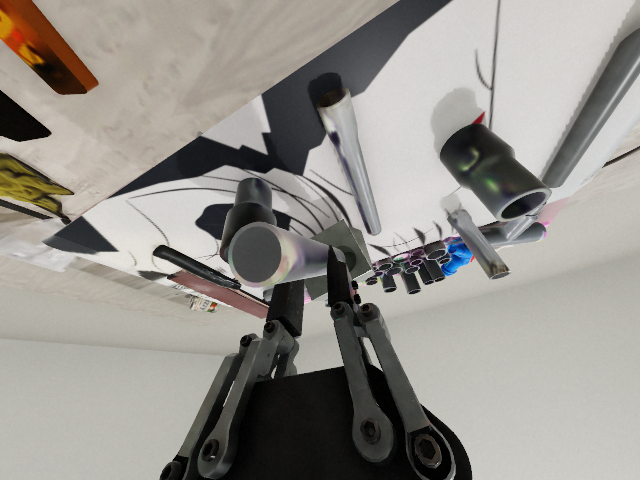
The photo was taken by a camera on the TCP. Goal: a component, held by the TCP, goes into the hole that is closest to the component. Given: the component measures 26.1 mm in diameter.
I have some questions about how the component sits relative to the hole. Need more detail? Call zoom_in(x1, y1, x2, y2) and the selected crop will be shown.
zoom_in(300, 210, 400, 310)
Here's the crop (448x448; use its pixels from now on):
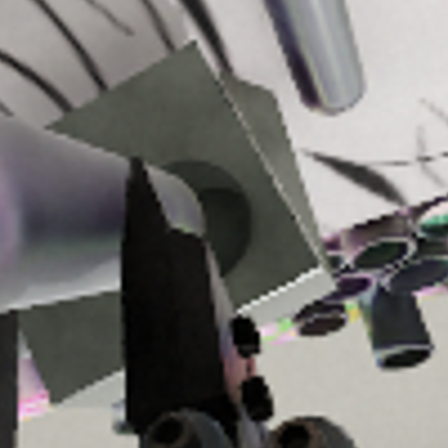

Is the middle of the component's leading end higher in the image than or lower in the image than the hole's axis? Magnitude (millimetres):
1.0 mm lower

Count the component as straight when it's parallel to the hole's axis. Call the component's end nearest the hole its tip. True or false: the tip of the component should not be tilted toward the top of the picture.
True

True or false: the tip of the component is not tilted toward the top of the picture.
False

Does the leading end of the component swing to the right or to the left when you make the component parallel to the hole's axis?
right

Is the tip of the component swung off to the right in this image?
No.
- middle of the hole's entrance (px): (187, 222)
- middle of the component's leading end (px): (148, 225)
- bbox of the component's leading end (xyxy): [95, 170, 204, 281]
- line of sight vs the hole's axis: 16°
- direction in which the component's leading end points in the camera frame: [0.27, 0.11, 0.96]

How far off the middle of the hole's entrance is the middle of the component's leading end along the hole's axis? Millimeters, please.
Unclear from this far: about 0 to 23 mm. A closer look would settle it.
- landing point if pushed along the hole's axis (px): (154, 228)
